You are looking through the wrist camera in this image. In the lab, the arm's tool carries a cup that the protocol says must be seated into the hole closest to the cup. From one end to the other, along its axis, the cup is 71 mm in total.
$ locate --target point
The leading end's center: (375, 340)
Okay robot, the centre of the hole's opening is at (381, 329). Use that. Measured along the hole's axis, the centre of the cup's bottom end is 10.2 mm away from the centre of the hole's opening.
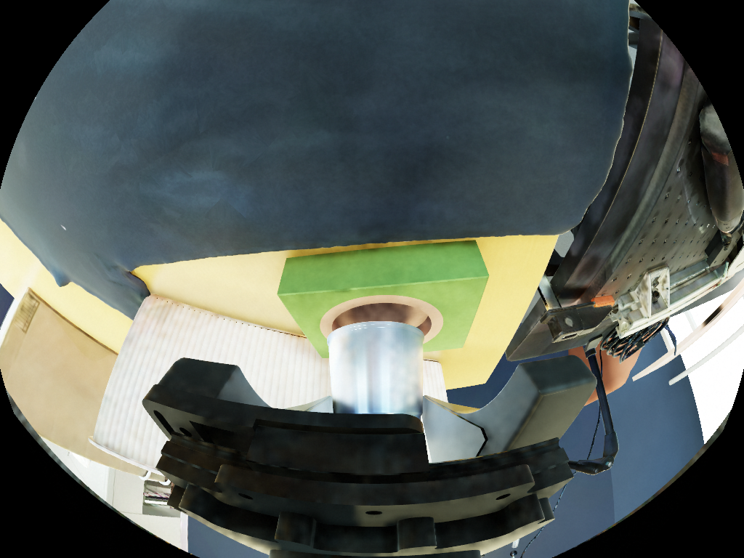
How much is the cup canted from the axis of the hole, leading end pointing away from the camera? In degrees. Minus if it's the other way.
-5
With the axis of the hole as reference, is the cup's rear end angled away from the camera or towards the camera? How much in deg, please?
5° away
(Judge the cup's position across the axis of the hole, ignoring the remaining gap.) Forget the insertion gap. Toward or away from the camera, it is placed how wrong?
Too much toward the camera
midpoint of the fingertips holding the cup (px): (375, 401)
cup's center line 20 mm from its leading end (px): (376, 368)
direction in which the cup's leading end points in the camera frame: [-0.03, -0.82, 0.57]
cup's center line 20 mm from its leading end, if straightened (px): (376, 367)
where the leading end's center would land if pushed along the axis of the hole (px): (375, 327)
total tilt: 5°
